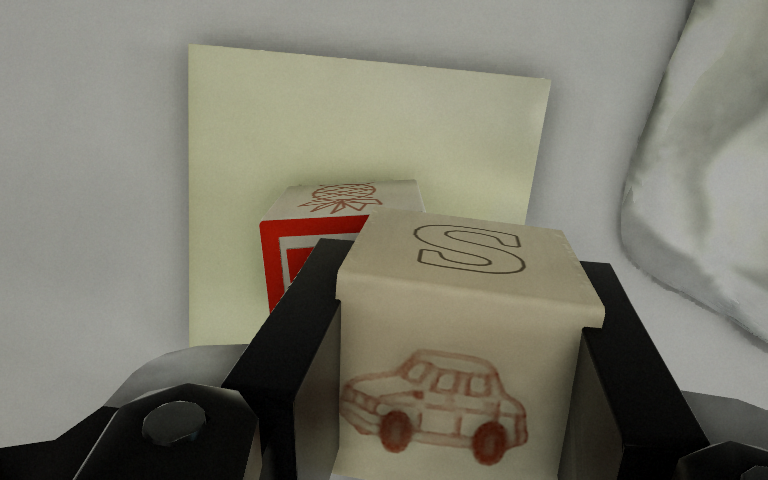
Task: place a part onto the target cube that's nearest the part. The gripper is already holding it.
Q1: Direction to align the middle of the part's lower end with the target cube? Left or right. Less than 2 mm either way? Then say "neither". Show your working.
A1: Leading end at (454, 296), target cube at (347, 294)
Gap along the axis ≈ 4.9 mm
Pushed straight on, it lands at (451, 285)
Its miss has a component of 104.0 px right
Scale that way ≈ 5.58 px/mm
Offset = 104.0 / 5.58 = 18.6 mm
Answer: Left
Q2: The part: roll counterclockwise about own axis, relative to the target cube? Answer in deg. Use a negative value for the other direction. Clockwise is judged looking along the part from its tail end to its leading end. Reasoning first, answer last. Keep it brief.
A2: Across its leading end, its midline runs from (368, 284) to (543, 309)
Matched to the target cube, that would run from (368, 296) to (545, 297)
So it's rolled about 9° clockwise
Answer: -9
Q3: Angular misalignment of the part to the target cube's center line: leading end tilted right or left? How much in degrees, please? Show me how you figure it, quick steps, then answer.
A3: Leading end at (454, 296)
30 mm back along its center line: (450, 401)
If it were straight, that would be at (483, 400)
The difference has a component of 32.1 px left
At about 8.31 px/mm, that's 32.1 / 8.31 = 3.9 mm
Its tail end leans asin(3.9 / 30) = 7° that way, so its leading end points right
Answer: Right, 7°
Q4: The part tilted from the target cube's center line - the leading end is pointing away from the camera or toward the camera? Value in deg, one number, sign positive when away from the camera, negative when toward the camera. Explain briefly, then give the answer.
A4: Leading end at (454, 296)
30 mm back along its center line: (450, 401)
If it were straight, that would be at (483, 400)
The difference has a component of 0.5 px away from the camera
At about 7.08 px/mm, that's 0.5 / 7.08 = 0.1 mm
Its tail end leans asin(0.1 / 30) = 0° that way
Answer: 0
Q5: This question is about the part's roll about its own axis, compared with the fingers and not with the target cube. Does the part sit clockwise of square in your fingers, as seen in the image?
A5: Yes
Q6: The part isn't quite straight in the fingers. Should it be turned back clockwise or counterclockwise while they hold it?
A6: It should be turned back counterclockwise, 3 degrees.
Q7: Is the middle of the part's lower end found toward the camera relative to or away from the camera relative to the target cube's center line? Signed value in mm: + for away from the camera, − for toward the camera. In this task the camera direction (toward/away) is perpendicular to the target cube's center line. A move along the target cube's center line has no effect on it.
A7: -0.9
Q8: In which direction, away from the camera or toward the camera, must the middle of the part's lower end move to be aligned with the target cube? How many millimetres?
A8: Away, 0.9 mm
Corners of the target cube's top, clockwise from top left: (255, 220), (427, 211), (432, 363), (275, 370)
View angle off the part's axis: 25°
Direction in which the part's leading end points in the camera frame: [0.13, -0.33, 0.94]
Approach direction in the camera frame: [0.00, -0.32, 0.95]
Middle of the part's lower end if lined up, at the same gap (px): (346, 306)
